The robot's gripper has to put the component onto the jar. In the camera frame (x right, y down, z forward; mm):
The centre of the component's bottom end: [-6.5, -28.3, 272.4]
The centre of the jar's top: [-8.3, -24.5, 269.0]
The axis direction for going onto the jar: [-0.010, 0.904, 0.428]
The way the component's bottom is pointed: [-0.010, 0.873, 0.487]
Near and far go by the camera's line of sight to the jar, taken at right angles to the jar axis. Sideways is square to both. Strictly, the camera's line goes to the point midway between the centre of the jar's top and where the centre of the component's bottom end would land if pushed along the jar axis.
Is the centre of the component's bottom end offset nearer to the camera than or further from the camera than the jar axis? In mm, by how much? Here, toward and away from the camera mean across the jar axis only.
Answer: Further, 4.6 mm

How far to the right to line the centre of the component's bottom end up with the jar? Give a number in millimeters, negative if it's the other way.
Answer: -1.9

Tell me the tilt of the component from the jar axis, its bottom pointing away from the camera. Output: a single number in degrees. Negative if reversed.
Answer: 4
